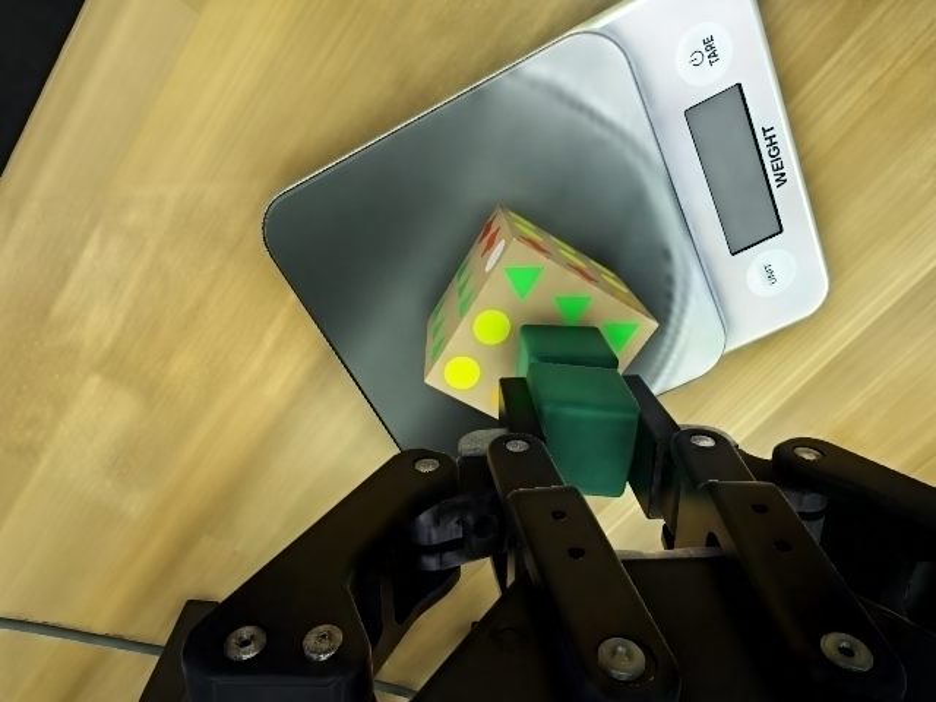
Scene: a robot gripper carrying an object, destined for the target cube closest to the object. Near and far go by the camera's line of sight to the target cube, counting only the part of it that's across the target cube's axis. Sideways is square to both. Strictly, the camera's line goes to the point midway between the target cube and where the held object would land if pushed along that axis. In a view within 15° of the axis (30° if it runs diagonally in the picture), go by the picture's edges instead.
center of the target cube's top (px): (570, 398)
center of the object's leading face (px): (565, 404)
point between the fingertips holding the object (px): (568, 408)
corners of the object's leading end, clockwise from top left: (528, 358), (619, 367), (600, 446), (514, 438)
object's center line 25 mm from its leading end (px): (584, 453)
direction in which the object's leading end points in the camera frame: [-0.03, -0.40, 0.91]
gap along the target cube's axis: 2.9 mm
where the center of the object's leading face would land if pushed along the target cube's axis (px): (563, 399)
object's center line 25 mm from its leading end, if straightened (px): (584, 453)

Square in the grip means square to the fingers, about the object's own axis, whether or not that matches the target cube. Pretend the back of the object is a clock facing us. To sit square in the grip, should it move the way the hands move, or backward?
It should move backward, 7.2°.

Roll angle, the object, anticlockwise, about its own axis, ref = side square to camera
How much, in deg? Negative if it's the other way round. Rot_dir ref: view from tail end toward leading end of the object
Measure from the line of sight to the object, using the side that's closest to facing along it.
-28.3

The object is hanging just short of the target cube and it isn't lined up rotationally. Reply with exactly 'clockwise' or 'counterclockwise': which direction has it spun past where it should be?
clockwise

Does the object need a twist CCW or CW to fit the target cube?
It needs a 3.7° twist CCW.
